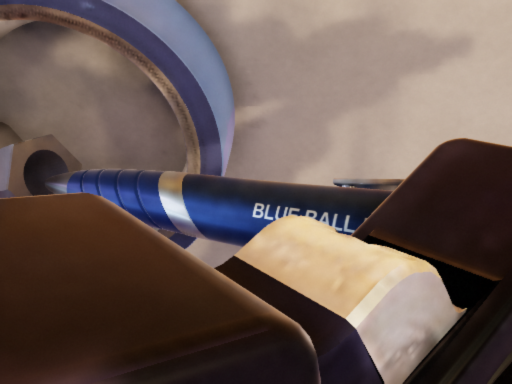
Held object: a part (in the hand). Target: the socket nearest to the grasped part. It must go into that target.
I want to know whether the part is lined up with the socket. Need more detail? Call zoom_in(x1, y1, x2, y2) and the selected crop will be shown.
zoom_in(0, 100, 150, 250)
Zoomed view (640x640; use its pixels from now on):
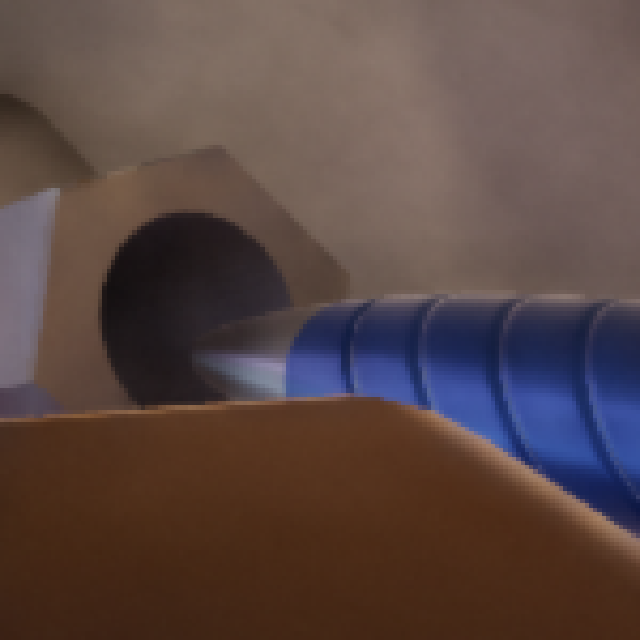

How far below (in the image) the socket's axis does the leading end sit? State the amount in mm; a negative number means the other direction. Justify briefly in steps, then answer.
Leading end at (212, 355), socket at (201, 324)
Gap along the axis ≈ 0.8 mm
Pushed straight in, it lands at (205, 357)
Its miss has a component of 33.0 px down in the image
Scale that way ≈ 17.36 px/mm
Offset = 33.0 / 17.36 = 1.9 mm
=> 1.9

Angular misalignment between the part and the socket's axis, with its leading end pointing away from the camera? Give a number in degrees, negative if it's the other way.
5

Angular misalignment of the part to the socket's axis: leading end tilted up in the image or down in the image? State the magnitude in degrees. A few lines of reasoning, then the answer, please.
Leading end at (212, 355)
30 mm back along its center line: (542, 406)
If it were straight, that would be at (550, 260)
The difference has a component of 137.0 px down in the image
At about 19.96 px/mm, that's 137.0 / 19.96 = 6.9 mm
Its rear end leans asin(6.9 / 30) = 13° that way, so its leading end points up in the image
=> 13° up

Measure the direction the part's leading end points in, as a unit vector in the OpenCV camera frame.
[-0.78, -0.10, 0.62]

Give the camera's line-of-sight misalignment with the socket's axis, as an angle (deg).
34

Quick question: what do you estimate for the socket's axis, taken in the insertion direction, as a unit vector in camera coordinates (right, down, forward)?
[-0.79, 0.15, 0.60]

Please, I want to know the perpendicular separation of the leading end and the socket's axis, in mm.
2.0
